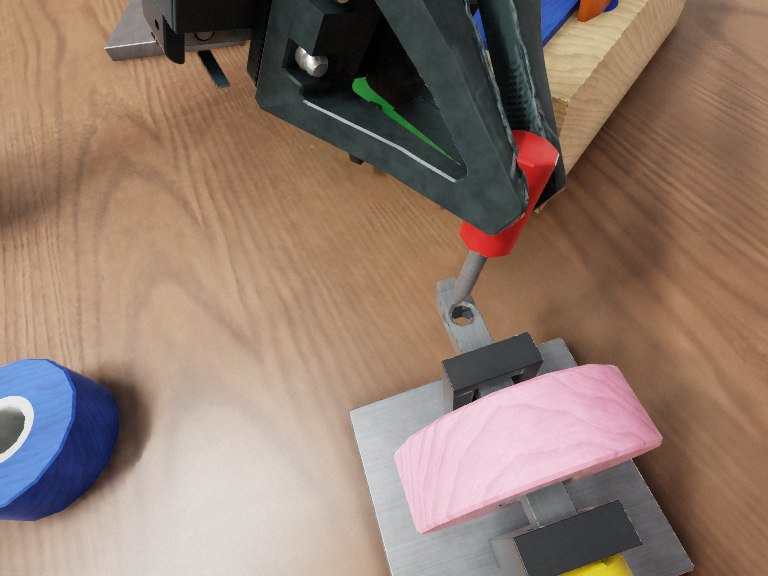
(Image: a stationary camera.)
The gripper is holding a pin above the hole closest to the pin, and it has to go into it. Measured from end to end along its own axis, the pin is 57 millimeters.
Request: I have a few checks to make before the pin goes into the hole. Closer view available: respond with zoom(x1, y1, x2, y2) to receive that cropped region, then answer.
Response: zoom(380, 220, 520, 360)
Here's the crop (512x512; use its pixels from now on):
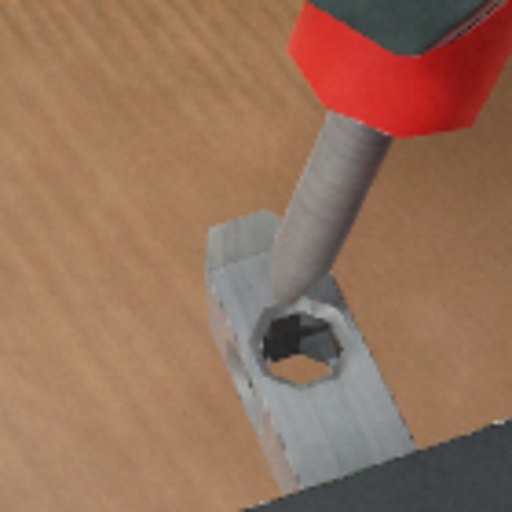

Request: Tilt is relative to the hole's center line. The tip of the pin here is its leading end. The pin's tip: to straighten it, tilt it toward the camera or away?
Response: Away, by 14°.

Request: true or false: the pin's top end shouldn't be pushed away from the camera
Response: true

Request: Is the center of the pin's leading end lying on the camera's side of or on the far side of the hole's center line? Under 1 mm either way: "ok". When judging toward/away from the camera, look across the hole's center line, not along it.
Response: far side

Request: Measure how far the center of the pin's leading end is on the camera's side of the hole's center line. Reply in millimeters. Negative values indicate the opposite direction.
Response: -2.1

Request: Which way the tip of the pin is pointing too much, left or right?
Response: It points too much to the left.

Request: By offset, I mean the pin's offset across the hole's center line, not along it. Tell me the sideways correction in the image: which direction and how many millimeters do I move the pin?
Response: Right, 1.7 mm

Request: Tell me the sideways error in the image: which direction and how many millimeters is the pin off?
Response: Left, 1.7 mm
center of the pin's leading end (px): (284, 296)
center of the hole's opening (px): (301, 342)
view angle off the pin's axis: 44°
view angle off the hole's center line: 27°
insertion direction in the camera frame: [0.13, 0.50, 0.86]
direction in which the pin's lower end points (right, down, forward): [-0.16, 0.66, 0.74]
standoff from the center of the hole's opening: 4.7 mm
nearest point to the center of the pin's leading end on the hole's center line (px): (302, 318)
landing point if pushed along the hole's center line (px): (283, 321)
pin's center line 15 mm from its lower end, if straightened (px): (286, 209)
